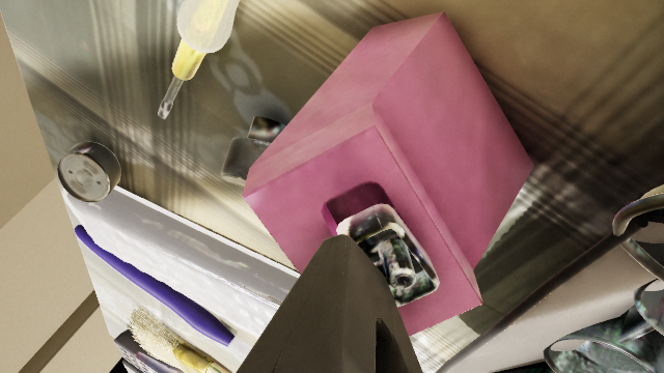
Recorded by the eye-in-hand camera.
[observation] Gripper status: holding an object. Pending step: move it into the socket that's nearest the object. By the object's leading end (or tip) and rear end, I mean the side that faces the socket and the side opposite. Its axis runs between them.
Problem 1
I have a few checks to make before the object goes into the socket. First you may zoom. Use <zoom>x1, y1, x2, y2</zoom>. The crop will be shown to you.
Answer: <zoom>310, 130, 510, 330</zoom>
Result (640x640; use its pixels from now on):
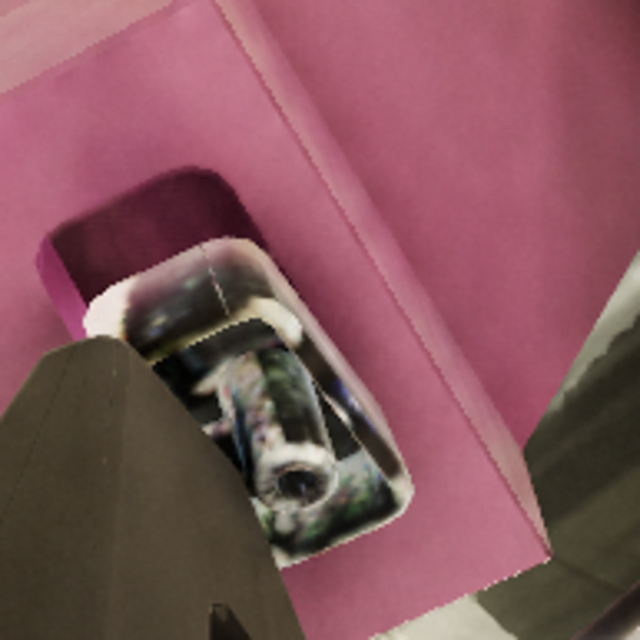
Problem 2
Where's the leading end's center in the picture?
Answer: [235, 362]
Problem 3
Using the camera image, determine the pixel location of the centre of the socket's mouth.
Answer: [194, 332]
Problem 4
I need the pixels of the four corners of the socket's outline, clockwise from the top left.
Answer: [8, 250], [207, 147], [373, 411], [182, 502]
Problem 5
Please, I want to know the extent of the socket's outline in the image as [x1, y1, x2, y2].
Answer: [8, 147, 373, 502]
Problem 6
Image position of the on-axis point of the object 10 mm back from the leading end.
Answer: [265, 490]
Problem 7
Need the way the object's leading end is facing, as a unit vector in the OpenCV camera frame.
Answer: [-0.10, -0.60, 0.80]
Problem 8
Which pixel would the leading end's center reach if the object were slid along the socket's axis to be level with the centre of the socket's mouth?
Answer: [231, 324]
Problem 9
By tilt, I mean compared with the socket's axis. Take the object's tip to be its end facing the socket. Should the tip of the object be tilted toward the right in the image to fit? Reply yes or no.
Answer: yes
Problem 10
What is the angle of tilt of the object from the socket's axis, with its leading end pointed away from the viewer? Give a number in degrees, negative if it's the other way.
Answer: -10
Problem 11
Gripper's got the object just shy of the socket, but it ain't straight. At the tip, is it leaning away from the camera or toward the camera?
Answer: Toward
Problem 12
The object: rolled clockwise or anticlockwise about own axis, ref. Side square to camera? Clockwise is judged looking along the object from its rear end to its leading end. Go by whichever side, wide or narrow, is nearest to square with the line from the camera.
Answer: anticlockwise
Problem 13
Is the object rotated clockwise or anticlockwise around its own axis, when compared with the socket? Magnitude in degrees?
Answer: anticlockwise, 1°
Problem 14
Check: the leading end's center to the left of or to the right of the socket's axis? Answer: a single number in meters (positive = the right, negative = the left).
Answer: 0.0022
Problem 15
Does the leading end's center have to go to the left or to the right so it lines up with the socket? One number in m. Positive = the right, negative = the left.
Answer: -0.0022
